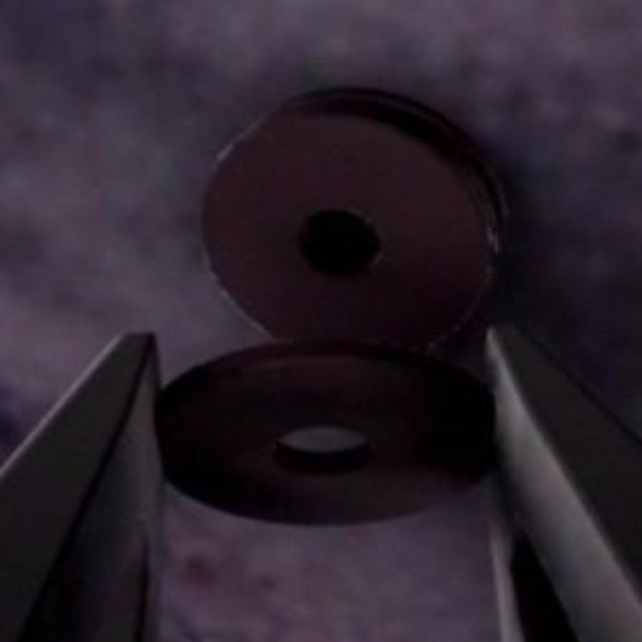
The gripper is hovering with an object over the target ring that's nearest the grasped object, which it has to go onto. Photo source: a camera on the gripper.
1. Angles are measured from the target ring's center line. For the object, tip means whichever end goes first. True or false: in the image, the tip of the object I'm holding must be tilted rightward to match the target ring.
True

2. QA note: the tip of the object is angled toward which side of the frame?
Left

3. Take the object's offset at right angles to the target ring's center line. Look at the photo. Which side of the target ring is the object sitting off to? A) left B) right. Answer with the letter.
B

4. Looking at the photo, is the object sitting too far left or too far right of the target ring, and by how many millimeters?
Too far right, 3.1 mm

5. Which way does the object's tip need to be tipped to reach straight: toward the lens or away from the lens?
Away from the lens, by 18°.

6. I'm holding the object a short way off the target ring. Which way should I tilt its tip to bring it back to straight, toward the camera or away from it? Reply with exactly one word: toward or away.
away

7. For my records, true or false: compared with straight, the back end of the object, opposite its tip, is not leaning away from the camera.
False
